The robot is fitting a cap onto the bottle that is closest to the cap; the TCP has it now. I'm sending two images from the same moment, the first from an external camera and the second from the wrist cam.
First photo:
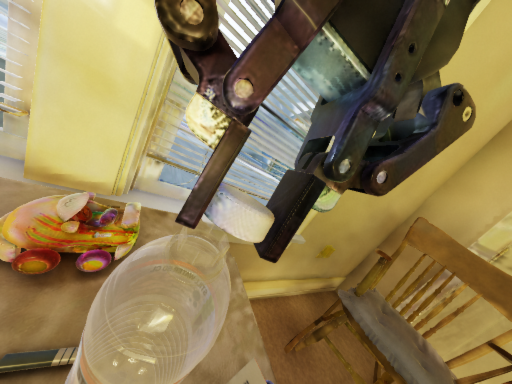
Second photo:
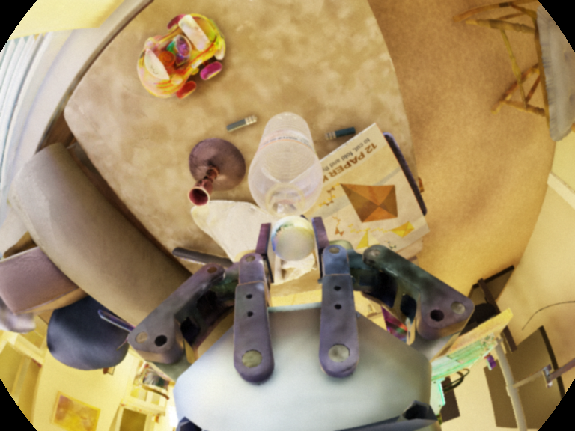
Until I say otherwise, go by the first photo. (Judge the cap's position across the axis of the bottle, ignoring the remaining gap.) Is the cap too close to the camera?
Yes.

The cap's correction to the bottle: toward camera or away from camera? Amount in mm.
Away from camera, 6 mm.

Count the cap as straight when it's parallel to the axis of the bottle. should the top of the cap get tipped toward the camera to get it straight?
yes

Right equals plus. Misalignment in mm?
6 mm

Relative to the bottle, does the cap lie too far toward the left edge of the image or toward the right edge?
It lies too far toward the right edge.
